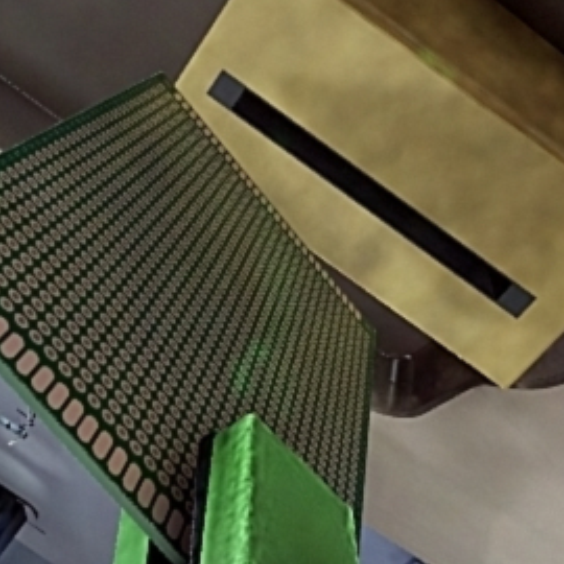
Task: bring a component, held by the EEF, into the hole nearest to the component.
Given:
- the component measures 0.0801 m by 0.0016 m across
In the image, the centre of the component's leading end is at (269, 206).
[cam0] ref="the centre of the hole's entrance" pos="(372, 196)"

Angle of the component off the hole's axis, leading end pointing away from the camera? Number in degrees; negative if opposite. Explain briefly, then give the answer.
If it were straight, the component would be seen about 18° from end-on
It's seen about 18° from end-on
Its rear end leans 18 - 18 = 0°
=> 0
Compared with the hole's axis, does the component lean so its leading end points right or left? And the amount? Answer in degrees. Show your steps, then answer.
Leading end at (269, 206)
50 mm back along its center line: (231, 279)
If it were straight, that would be at (232, 283)
The difference has a component of 1.3 px left
At about 5.41 px/mm, that's 1.3 / 5.41 = 0.2 mm
Its rear end leans asin(0.2 / 50) = 0° that way
=> 0 deg
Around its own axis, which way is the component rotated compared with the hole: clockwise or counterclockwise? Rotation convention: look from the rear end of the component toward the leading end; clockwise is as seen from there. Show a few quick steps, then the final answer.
Across its leading end, its midline runs from (159, 73) to (373, 332)
Matched to the hole, that would run from (131, 106) to (405, 304)
So it's rolled about 15° clockwise
=> Clockwise
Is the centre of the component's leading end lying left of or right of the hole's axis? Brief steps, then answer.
Leading end at (269, 206), hole at (372, 196)
Gap along the axis ≈ 22.8 mm
Pushed straight in, it lands at (282, 182)
Its miss has a component of 91.0 px left
Scale that way ≈ 3.89 px/mm
Offset = 91.0 / 3.89 = 23.4 mm
=> Left
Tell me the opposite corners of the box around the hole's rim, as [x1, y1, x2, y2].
[230, 87, 513, 301]
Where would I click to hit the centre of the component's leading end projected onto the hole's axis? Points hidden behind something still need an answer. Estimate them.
(369, 223)
